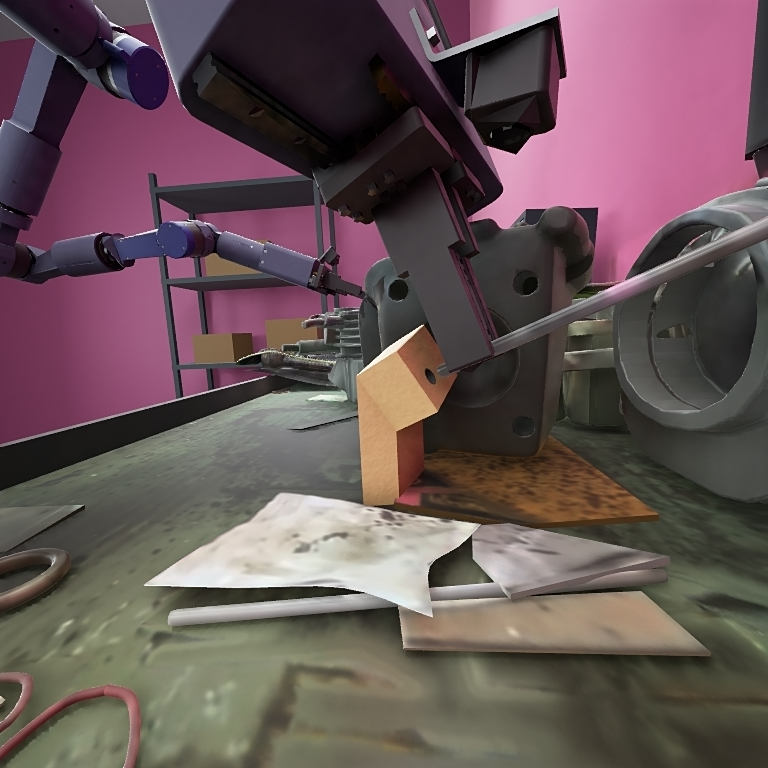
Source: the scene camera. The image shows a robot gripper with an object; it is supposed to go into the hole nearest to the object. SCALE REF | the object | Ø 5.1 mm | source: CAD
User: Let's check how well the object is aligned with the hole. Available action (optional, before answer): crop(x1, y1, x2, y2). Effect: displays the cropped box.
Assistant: crop(380, 330, 480, 430)
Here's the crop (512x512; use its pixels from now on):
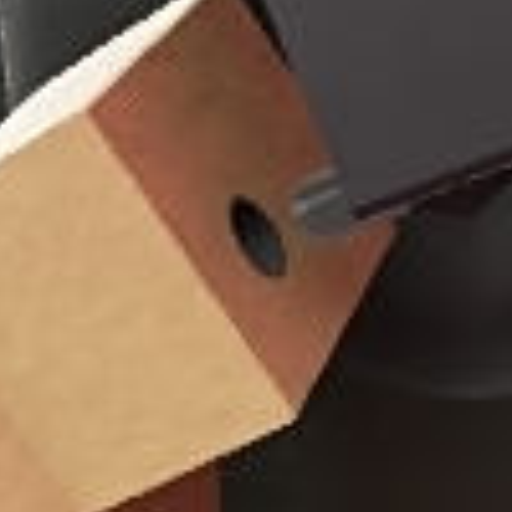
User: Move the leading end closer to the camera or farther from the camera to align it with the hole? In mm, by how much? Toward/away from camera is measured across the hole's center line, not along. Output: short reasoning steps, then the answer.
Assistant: Leading end at (308, 216), hole at (257, 237)
Gap along the axis ≈ 4.5 mm
Pushed straight in, it lands at (258, 243)
Its miss has a component of 1.9 px closer to the camera
Scale that way ≈ 5.96 px/mm
Offset = 1.9 / 5.96 = 0.3 mm
Final answer: 0.3 mm farther
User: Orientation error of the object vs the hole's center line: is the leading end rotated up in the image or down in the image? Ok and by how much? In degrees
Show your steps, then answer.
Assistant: Leading end at (308, 216)
10 mm back along its center line: (427, 164)
If it were straight, that would be at (423, 154)
The difference has a component of 10.3 px down in the image
At about 14.25 px/mm, that's 10.3 / 14.25 = 0.7 mm
Its back end leans asin(0.7 / 10) = 4° that way, so its leading end points up in the image
Final answer: 4° up
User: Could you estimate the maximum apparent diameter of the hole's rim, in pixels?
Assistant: 80
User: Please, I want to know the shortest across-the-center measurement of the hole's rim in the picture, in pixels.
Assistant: 35
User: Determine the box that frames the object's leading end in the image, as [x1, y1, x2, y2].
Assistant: [288, 184, 327, 249]
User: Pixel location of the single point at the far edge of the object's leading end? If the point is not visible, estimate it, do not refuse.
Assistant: (321, 209)
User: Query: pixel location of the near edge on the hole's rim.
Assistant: (241, 245)
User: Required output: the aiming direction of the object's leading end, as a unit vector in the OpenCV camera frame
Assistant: [-0.75, 0.35, 0.56]
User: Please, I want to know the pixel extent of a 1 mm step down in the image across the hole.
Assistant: 13.4
